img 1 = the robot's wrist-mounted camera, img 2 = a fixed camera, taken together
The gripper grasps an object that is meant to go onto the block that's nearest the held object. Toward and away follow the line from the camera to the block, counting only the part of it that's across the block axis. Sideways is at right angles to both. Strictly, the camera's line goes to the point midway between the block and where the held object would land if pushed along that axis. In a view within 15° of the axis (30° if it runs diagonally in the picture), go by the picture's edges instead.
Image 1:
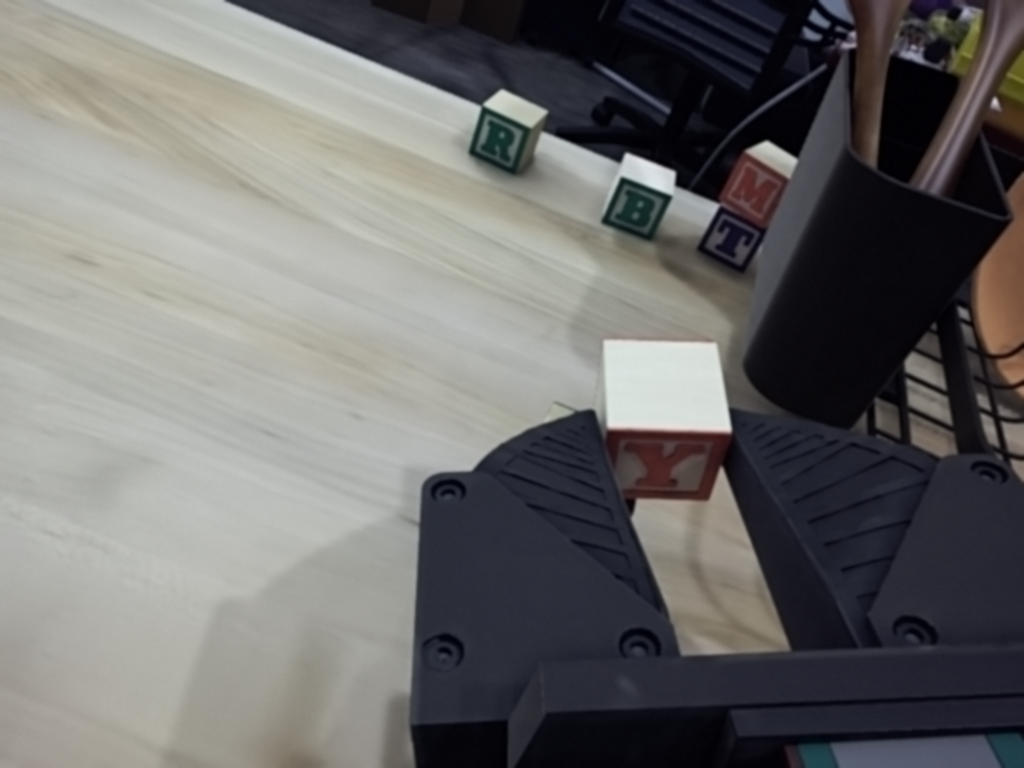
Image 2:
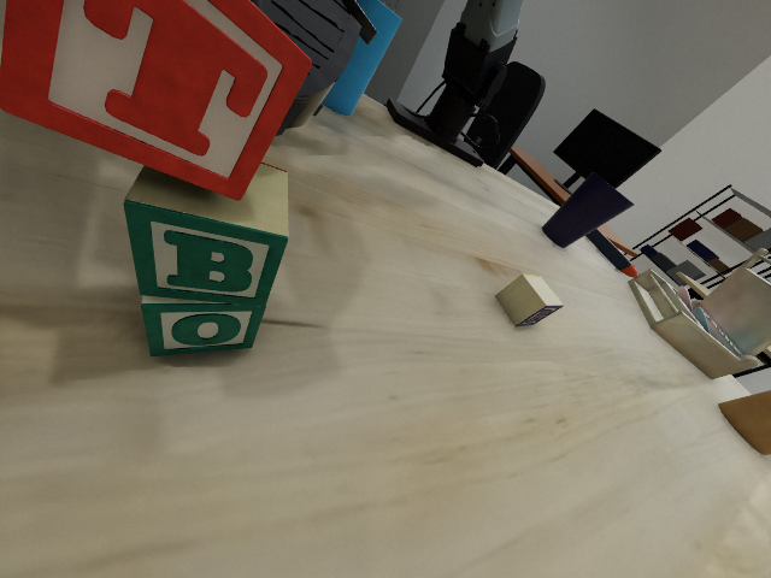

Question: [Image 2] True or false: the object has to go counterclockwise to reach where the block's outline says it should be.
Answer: False.
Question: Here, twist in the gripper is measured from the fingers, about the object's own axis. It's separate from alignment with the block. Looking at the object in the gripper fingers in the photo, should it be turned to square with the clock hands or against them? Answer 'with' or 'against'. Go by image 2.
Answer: against
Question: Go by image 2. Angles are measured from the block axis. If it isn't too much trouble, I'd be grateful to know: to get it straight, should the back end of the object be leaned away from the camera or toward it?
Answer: Toward
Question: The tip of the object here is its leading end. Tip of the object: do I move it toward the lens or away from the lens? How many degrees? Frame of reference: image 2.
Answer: Away from the lens, 8.5°
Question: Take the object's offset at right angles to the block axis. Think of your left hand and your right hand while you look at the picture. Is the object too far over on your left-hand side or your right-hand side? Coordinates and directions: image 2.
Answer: It's too far over on the left-hand side.
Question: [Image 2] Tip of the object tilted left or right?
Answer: Left
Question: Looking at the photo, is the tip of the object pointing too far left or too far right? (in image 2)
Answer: It's pointing too far left.
